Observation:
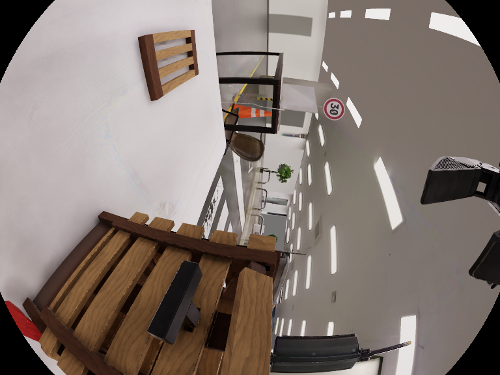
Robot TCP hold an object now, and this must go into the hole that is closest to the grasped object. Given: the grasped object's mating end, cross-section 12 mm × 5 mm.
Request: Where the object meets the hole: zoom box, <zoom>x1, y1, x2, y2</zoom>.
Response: <zoom>210, 230, 310, 330</zoom>
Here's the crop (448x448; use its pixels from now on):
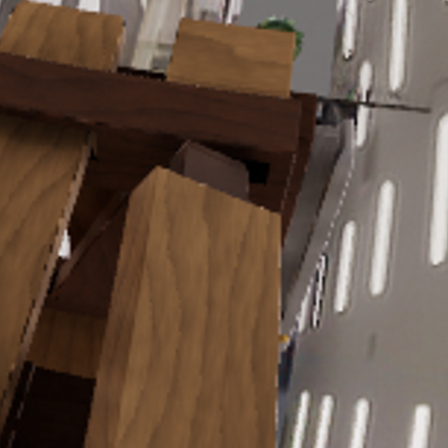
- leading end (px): (211, 156)
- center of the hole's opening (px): (221, 168)
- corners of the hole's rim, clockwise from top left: (178, 151), (266, 164), (262, 183), (177, 170)
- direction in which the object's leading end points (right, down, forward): [0.10, -0.43, 0.90]
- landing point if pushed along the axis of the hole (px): (212, 151)
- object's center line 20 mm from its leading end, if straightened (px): (191, 260)
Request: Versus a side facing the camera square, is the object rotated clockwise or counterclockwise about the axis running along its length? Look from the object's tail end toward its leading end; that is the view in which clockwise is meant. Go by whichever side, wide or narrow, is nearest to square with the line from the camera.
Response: clockwise
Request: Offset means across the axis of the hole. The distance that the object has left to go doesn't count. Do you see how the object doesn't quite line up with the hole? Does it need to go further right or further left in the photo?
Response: It needs to go further right.
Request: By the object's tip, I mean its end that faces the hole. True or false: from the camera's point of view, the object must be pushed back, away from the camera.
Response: True
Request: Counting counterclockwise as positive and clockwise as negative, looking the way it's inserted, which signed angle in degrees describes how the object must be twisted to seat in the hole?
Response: 26°
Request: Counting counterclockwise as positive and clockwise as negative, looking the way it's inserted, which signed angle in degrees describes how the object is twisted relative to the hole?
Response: -26°
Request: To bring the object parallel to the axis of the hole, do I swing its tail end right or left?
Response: left
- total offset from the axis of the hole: 4.8 mm
